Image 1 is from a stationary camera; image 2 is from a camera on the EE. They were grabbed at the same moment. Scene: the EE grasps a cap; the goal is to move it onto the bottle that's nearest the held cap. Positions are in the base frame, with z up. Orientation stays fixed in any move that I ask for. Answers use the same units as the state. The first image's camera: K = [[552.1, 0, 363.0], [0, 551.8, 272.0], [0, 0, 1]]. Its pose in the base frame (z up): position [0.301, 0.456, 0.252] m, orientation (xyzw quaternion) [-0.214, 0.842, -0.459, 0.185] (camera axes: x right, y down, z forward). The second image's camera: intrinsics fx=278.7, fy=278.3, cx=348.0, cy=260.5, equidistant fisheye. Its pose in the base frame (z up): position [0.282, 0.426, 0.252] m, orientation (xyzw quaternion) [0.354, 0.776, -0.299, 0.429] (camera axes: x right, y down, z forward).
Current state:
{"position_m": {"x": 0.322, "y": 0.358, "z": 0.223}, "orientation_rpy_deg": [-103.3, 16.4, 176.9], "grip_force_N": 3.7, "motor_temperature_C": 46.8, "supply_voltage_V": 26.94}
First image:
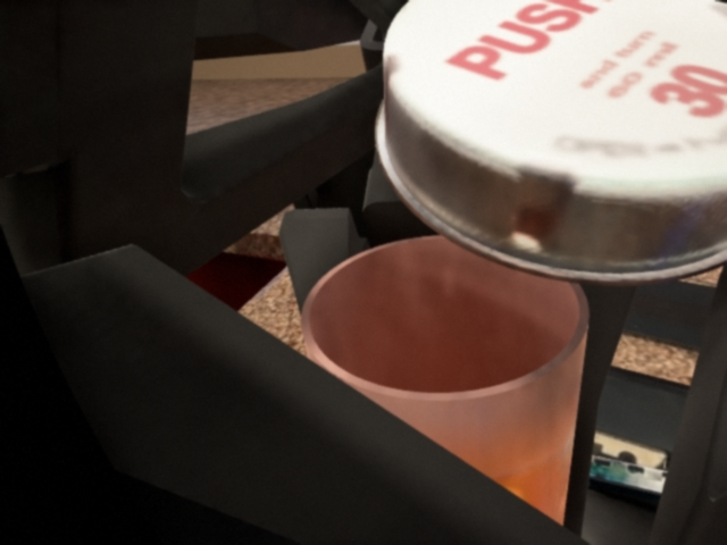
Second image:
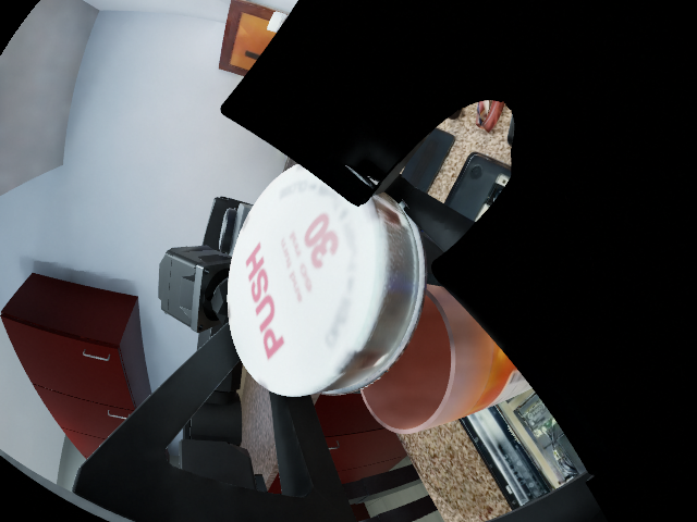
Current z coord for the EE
0.223
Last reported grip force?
3.7 N
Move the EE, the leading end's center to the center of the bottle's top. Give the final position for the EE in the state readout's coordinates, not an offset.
{"x": 0.339, "y": 0.371, "z": 0.195}
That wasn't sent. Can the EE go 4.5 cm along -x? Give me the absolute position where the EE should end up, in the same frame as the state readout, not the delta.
{"x": 0.277, "y": 0.358, "z": 0.223}
